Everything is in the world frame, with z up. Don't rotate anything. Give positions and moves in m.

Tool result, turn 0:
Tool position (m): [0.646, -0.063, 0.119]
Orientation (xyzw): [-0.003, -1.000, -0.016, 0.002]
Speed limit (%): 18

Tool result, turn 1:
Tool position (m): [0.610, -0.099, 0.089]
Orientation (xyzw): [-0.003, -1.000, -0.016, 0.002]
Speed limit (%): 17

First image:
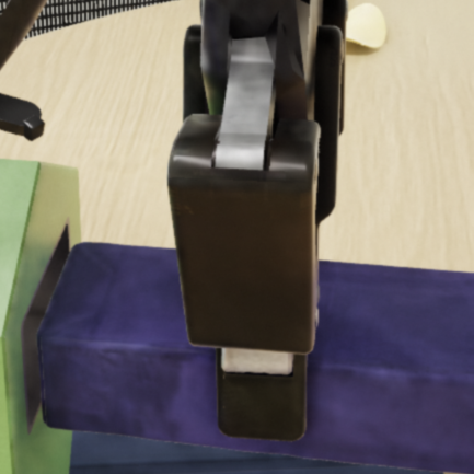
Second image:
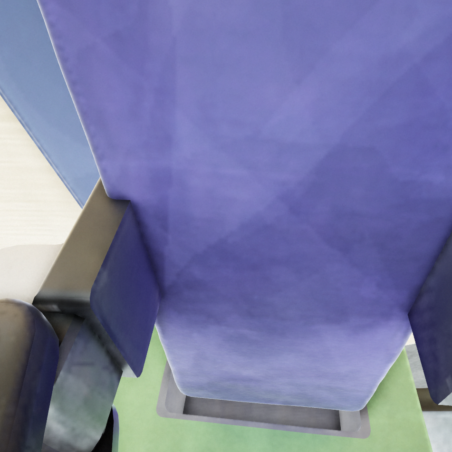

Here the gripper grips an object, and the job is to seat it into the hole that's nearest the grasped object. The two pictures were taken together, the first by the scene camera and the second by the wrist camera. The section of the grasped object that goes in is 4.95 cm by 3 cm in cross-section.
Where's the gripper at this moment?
[0.610, -0.099, 0.089]
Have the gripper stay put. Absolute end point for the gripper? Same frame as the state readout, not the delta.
[0.610, -0.099, 0.089]
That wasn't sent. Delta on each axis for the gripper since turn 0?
[-0.036, -0.036, -0.030]
